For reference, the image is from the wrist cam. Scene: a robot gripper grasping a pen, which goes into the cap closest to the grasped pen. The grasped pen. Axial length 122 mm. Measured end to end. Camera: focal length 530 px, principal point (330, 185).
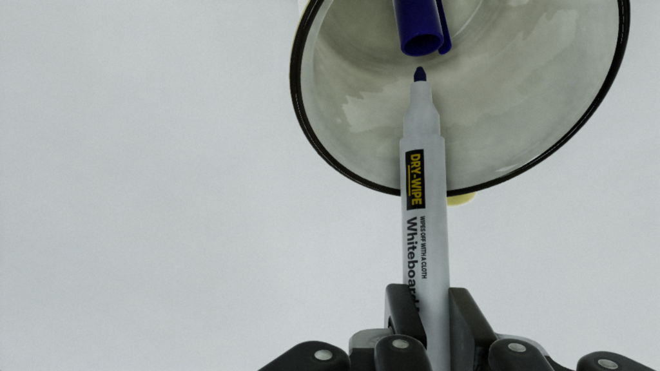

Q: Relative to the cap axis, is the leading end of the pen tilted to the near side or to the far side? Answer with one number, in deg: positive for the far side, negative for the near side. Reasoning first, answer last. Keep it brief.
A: Leading end at (419, 66)
50 mm back along its center line: (423, 201)
If it were straight, that would be at (444, 199)
The difference has a component of 0.2 px to the far side
At about 0.8 px/mm, that's 0.2 / 0.8 = 0.2 mm
Its tail end leans asin(0.2 / 50) = 0° that way
Final answer: 0

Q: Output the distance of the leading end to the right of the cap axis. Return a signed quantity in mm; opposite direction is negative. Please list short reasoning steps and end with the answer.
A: Leading end at (419, 66), cap at (422, 44)
Gap along the axis ≈ 8.4 mm
Pushed straight in, it lands at (416, 46)
Its miss has a component of 6.5 px left
Scale that way ≈ 2.83 px/mm
Offset = 6.5 / 2.83 = 2.3 mm
Final answer: -2.3

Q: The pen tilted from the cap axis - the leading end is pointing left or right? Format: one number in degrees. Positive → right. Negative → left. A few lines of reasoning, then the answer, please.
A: Leading end at (419, 66)
50 mm back along its center line: (423, 201)
If it were straight, that would be at (444, 199)
The difference has a component of 20.4 px left
At about 3.09 px/mm, that's 20.4 / 3.09 = 6.6 mm
Its tail end leans asin(6.6 / 50) = 8° that way, so its leading end points right
Final answer: +8

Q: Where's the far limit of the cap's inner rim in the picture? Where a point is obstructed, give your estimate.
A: (423, 54)

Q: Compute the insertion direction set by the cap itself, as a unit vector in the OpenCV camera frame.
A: [-0.11, -0.94, 0.32]

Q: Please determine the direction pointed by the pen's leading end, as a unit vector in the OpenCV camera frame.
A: [0.02, -0.96, 0.28]

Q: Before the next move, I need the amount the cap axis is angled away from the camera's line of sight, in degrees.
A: 59°

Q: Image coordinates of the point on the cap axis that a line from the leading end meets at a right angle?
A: (426, 65)

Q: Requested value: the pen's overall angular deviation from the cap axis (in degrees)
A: 8°
